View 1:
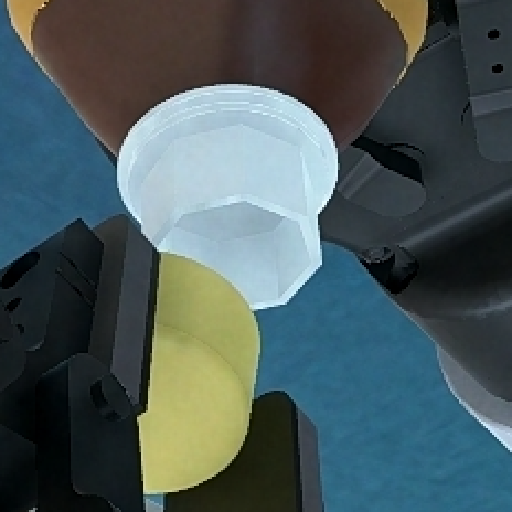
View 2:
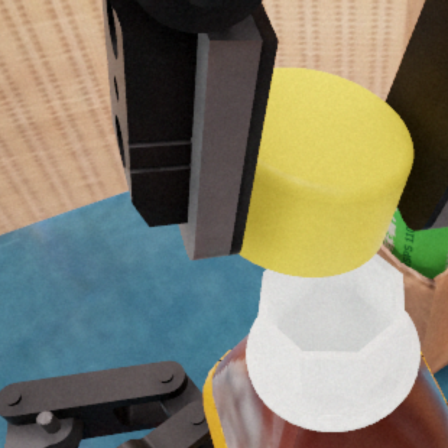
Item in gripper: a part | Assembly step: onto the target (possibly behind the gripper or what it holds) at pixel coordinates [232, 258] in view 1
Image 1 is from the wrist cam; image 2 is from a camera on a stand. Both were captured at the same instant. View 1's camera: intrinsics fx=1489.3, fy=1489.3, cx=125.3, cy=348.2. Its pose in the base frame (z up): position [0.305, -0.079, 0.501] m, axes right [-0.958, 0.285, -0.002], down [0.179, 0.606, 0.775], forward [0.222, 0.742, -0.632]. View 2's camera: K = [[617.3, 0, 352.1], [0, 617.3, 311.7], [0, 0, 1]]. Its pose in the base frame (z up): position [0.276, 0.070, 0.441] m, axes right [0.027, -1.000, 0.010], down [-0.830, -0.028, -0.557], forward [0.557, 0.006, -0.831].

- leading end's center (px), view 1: [152, 337]
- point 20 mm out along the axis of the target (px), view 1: [238, 368]
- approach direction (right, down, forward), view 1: [0.00, -0.77, 0.63]
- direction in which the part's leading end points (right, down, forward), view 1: [0.15, -0.62, 0.77]
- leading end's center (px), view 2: [298, 208]
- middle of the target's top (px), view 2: [332, 296]
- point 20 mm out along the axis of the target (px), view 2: [329, 213]
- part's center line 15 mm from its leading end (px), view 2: [315, 136]
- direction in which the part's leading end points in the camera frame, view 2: [-0.25, 0.60, 0.76]
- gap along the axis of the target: 6 mm
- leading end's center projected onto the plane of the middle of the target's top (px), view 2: [300, 233]
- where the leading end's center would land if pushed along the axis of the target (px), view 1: [152, 303]

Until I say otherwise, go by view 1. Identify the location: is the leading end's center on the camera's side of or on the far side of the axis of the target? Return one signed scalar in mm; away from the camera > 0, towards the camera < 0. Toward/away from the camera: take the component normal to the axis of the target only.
9

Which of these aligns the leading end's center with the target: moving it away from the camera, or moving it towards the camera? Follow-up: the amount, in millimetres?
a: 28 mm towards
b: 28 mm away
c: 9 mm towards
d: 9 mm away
c

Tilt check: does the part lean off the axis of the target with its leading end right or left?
right

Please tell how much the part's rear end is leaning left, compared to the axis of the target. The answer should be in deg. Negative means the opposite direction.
8

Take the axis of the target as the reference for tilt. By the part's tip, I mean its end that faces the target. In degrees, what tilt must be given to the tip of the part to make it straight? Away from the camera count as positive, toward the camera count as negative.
-12°

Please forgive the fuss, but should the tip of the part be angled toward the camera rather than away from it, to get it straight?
Yes

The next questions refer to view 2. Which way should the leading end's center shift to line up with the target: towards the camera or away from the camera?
towards
